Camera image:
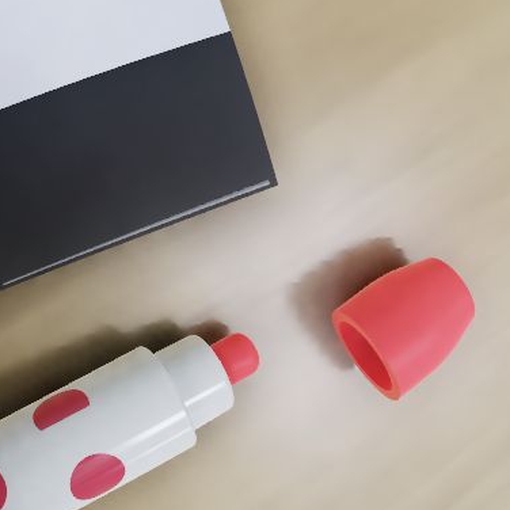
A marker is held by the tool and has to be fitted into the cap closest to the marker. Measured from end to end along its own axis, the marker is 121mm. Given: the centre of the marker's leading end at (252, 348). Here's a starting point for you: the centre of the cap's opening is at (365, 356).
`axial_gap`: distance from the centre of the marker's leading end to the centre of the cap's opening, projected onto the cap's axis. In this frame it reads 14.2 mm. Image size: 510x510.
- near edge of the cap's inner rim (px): (375, 351)
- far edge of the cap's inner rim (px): (356, 360)
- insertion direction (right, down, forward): [0.82, -0.58, -0.04]
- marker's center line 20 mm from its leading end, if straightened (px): (145, 423)
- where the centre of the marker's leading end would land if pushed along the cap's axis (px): (324, 295)
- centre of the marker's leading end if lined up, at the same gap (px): (294, 409)

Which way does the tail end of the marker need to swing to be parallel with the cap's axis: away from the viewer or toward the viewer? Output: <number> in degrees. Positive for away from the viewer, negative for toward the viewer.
11

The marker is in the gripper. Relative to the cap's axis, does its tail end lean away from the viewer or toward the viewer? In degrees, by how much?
11° toward

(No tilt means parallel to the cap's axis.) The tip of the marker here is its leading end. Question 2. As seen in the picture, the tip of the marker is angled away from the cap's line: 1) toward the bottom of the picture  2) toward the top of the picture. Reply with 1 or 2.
1

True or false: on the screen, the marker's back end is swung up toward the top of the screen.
True

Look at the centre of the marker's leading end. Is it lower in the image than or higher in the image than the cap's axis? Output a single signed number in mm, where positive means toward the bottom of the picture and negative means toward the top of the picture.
-11.5

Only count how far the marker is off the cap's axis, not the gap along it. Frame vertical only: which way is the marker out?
Toward the top
